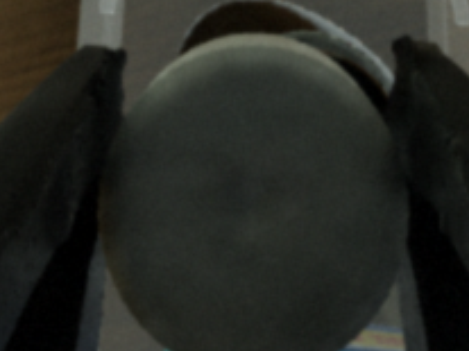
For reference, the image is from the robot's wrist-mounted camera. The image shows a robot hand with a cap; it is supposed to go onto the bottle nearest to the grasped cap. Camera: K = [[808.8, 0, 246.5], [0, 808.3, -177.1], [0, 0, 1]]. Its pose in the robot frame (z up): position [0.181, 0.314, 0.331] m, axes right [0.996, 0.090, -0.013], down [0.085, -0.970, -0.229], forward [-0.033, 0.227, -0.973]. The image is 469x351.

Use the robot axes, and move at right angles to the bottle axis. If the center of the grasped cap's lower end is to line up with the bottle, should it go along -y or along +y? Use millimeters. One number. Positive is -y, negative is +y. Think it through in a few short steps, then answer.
Move right ≈ 7.9 mm, along [1.00, 0.09, 0.00]
Move toward the bottom of the picture ≈ 0.3 mm, along [0.09, -1.00, 0.00]
y: 7.9 × 0.09 + 0.3 × -1.0 = 0.4 mm
Answer: -0.4
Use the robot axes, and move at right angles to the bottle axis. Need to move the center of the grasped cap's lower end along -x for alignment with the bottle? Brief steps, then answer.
Move right ≈ 7.9 mm, along [1.00, 0.09, 0.00]
Move toward the bottom of the picture ≈ 0.3 mm, along [0.09, -1.00, 0.00]
x: 7.9 × 1.0 + 0.3 × 0.09 = 7.9 mm
Answer: No
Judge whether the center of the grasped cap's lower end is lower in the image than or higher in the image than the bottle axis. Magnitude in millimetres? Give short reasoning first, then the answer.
Leading end at (254, 171), bottle at (312, 145)
Gap along the axis ≈ 20.4 mm
Pushed straight on, it lands at (254, 143)
Its miss has a component of 2.3 px toward the top of the picture
Scale that way ≈ 7.75 px/mm
Offset = 2.3 / 7.75 = 0.3 mm
Answer: 0.3 mm higher
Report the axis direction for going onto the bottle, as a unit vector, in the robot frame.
[0.00, 0.00, -1.00]
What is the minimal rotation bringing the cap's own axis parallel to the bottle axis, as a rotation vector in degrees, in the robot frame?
[-2, 0, 0]
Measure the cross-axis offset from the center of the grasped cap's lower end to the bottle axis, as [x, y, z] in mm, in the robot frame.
[7.9, 0.4, 0.0]
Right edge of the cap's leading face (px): (388, 172)
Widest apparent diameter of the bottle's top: 195 px
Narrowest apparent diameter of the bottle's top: 181 px
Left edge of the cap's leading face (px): (119, 171)
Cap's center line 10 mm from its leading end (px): (253, 194)
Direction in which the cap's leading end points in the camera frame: [0.01, 0.19, 0.98]
